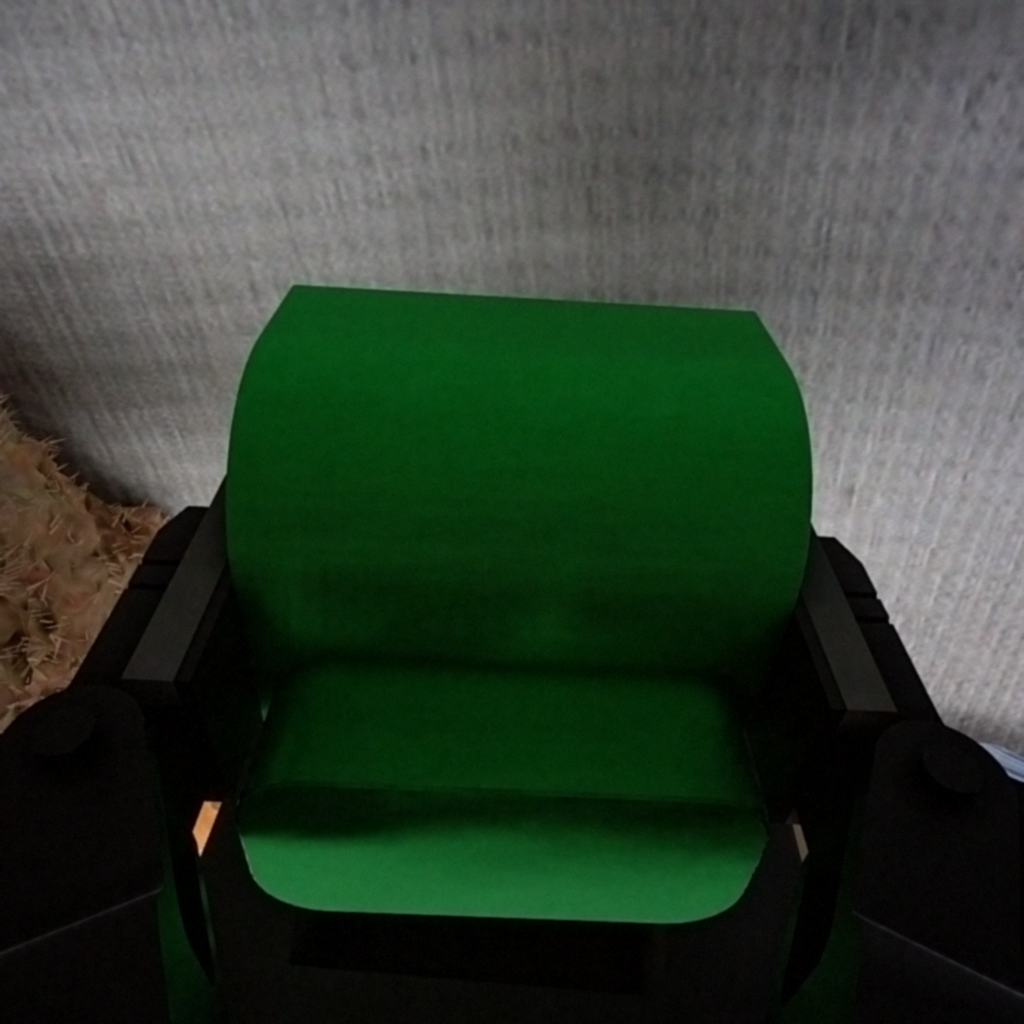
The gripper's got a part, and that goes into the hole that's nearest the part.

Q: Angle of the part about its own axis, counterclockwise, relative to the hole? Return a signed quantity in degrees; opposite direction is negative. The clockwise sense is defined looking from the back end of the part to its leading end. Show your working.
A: Across its leading end, its midline runs from [295, 730] to [703, 748]
Matched to the hole, that would run from [297, 722] to [705, 756]
So it's rolled about 3° counterclockwise
=> 3
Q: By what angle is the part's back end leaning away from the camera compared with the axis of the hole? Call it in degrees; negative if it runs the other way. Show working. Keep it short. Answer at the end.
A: If it were straight, the part would be seen about 36° from end-on
It's seen about 36° from end-on
Its back end leans 36 - 36 = 0°
=> 0
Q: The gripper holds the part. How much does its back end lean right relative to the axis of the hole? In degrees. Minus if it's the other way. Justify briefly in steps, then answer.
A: Leading end at [500, 739]
50 mm back along its center line: [521, 468]
If it were straight, that would be at [522, 470]
The difference has a component of 0.8 px left
At about 8.86 px/mm, that's 0.8 / 8.86 = 0.1 mm
Its back end leans asin(0.1 / 50) = 0° that way
=> 0
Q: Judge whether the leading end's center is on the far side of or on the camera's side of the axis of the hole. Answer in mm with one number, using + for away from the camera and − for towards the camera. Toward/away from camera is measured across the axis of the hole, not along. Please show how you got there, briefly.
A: Leading end at [500, 739], hole at [490, 818]
Gap along the axis ≈ 32.3 mm
Pushed straight in, it lands at [492, 848]
Its miss has a component of 29.7 px towards the camera
Scale that way ≈ 5.21 px/mm
Offset = 29.7 / 5.21 = 5.7 mm
=> -5.7
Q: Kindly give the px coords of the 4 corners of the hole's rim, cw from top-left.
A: [352, 687], [648, 712], [678, 998], [274, 963]
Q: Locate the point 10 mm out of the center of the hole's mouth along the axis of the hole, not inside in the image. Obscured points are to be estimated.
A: [492, 788]
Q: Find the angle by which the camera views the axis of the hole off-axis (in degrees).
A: 30 deg
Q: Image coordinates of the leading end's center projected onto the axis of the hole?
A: [497, 708]
